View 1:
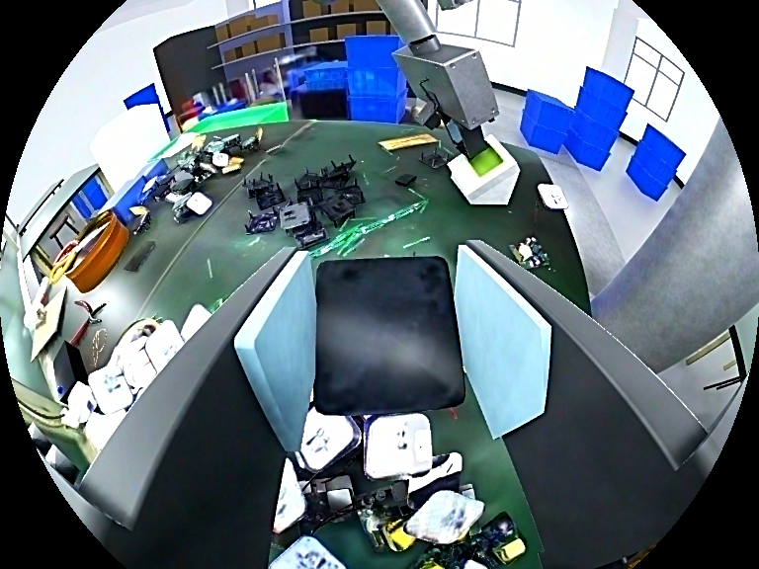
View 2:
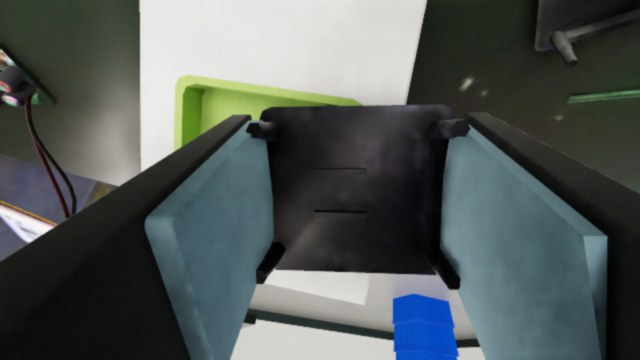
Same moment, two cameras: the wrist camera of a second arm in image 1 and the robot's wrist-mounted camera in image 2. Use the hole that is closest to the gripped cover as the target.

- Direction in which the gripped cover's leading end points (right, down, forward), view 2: [0.10, -0.14, 0.99]
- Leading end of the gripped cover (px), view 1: (471, 145)
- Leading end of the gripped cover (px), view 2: (353, 190)
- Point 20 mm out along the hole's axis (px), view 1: (478, 151)
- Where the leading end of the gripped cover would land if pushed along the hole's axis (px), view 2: (354, 180)
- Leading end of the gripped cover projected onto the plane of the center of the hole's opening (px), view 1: (474, 149)
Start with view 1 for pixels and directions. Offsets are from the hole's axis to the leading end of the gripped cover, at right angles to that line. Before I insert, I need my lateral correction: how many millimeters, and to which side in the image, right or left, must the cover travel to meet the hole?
5 mm, right
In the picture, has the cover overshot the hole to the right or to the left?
It has overshot to the left.
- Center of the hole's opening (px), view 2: (259, 173)
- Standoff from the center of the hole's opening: 11 mm
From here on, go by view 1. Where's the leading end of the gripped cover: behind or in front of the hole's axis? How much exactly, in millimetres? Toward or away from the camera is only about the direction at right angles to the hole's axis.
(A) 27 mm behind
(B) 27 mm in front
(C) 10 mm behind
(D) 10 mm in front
A
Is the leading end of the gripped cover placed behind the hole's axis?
Yes
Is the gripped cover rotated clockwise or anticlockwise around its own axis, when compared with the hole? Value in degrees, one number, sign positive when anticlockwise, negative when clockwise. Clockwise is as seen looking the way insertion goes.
9
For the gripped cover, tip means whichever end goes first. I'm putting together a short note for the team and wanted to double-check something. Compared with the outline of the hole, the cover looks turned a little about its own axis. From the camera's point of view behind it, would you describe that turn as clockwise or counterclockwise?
Counterclockwise
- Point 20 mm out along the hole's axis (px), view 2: (229, 191)
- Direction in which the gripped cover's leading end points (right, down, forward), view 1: [0.73, 0.20, 0.66]
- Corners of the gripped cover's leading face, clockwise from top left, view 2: (260, 108), (452, 104), (444, 270), (266, 265)
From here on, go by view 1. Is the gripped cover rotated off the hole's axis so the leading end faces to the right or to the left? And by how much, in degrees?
6° right
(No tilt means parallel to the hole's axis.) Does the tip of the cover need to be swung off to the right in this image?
No.
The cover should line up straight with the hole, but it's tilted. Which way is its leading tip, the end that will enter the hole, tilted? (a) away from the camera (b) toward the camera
b
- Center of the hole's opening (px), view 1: (484, 159)
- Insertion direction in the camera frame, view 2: [0.15, -0.22, 0.96]
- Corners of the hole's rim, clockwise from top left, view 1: (465, 157), (487, 142), (504, 161), (479, 177)
